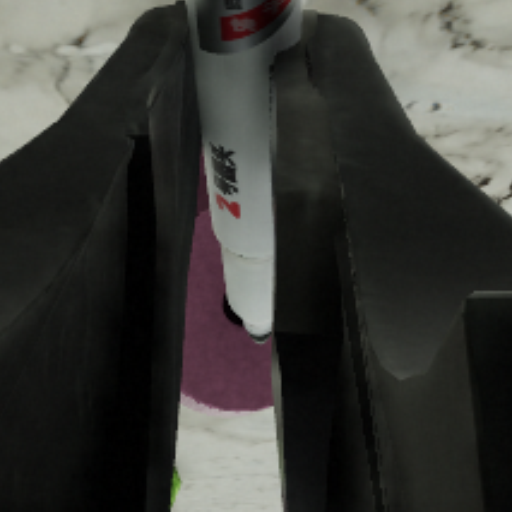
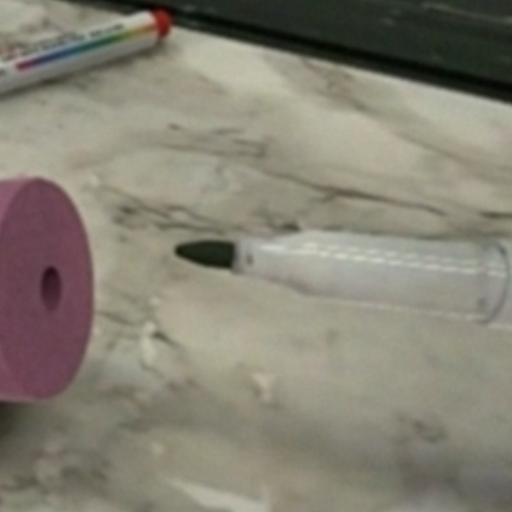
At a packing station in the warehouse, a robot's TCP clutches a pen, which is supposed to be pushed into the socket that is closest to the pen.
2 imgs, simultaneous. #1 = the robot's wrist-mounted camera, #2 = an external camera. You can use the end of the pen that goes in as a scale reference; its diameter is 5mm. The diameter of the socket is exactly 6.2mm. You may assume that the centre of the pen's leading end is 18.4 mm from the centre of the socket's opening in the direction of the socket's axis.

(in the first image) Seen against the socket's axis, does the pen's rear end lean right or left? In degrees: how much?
Left, 7.9°

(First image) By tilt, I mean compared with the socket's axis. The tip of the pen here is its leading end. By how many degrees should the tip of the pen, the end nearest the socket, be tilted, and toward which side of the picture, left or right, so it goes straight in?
7.9° to the left

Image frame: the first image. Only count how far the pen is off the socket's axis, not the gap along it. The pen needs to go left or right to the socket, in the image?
Left

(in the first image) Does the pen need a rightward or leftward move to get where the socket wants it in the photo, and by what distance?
Leftward, 1 mm

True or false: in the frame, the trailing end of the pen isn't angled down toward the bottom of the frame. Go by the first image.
True

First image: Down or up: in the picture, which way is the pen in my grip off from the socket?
down

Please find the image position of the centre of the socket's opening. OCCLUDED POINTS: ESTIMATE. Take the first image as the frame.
(243, 303)

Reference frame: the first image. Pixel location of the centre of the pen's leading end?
(260, 339)

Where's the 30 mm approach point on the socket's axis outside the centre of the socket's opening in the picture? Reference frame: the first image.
(267, 279)

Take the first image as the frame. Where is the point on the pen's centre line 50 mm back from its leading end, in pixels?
(252, 161)

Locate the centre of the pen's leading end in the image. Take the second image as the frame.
(173, 249)

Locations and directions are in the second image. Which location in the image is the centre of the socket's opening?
(51, 288)

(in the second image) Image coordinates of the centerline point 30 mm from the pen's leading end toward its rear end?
(429, 276)

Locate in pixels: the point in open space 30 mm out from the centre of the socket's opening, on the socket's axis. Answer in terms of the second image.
(279, 285)

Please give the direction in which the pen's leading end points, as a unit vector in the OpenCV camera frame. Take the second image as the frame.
[-0.99, -0.11, 0.01]

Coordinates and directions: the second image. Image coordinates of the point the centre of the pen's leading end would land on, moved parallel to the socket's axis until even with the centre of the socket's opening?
(32, 254)

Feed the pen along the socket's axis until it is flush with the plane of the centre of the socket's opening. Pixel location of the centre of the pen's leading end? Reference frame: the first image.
(246, 350)
